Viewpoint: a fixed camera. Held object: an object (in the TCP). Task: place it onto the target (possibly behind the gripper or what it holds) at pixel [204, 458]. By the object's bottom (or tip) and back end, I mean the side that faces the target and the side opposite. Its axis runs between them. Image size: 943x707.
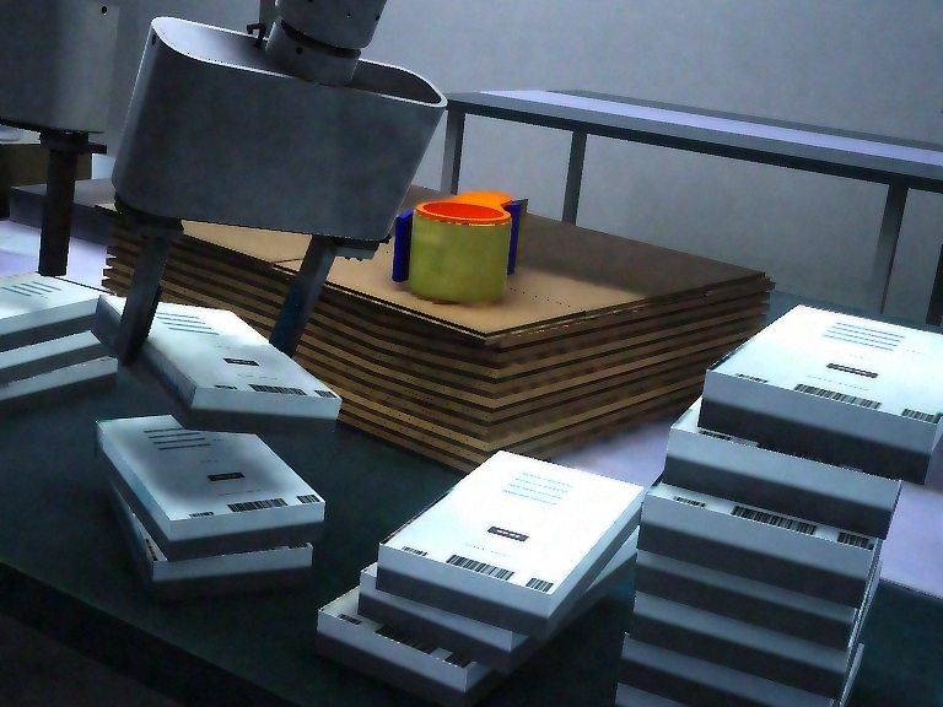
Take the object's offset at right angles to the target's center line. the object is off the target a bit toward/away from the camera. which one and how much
away, 3 mm
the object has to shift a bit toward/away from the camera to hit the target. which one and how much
toward, 3 mm
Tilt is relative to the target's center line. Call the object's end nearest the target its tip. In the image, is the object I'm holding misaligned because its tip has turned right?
No
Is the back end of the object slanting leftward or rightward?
It slants rightward.
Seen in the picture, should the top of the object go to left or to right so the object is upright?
left
